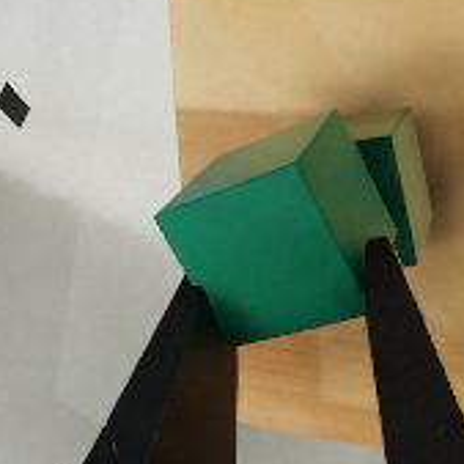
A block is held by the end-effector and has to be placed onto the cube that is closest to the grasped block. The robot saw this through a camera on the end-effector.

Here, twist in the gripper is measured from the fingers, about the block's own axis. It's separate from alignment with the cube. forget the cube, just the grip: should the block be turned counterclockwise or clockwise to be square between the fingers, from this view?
clockwise
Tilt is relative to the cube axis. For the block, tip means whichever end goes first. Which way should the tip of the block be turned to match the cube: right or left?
Right
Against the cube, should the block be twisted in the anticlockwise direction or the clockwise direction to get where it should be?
clockwise
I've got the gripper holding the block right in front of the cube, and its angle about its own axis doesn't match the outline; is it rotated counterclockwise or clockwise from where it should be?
It's rotated 11.9° counterclockwise from where it should be.
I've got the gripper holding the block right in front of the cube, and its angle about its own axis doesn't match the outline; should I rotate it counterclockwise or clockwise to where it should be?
Rotate it 11.9° clockwise.
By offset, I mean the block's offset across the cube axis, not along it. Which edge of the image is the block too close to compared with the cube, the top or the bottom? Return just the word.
top
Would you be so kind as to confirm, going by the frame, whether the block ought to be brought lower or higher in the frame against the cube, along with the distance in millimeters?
Lower, 4.9 mm
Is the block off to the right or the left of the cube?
It's off to the left.
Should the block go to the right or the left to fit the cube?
It should go to the right.
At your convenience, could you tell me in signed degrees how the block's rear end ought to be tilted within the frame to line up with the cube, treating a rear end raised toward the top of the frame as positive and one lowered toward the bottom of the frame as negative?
+5.4°
